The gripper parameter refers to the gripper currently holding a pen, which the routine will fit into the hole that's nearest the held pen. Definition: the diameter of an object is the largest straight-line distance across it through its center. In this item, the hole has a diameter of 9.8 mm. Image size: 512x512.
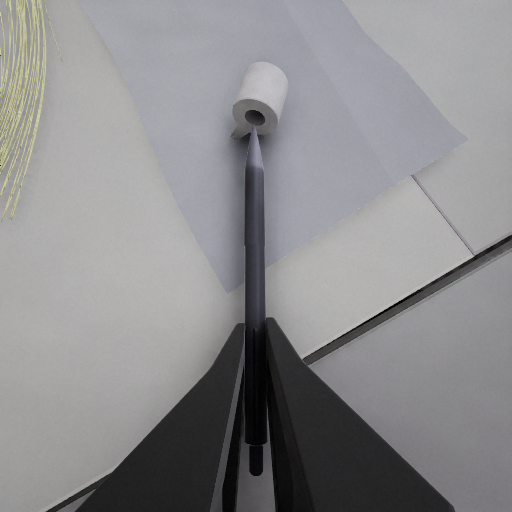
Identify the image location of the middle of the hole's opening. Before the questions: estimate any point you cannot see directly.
(254,118)
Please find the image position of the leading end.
(253,124)
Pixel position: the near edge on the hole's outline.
(257,110)
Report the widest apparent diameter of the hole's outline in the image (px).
22 px
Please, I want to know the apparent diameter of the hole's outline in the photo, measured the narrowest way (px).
15 px
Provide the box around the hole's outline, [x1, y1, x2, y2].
[244, 109, 265, 125]
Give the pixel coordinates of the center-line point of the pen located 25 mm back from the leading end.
(254,171)
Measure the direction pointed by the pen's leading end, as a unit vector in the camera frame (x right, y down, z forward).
[-0.01, -0.96, 0.27]
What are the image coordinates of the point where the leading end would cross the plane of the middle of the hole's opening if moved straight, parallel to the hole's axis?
(254,121)
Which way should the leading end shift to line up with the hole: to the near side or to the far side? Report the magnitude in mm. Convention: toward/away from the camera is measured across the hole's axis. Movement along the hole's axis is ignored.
Near side, 2 mm
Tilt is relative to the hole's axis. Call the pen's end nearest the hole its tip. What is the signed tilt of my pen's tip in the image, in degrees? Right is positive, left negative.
-15°
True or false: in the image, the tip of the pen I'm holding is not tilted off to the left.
False
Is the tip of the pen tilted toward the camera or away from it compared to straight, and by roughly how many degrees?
Away from the camera, 3°
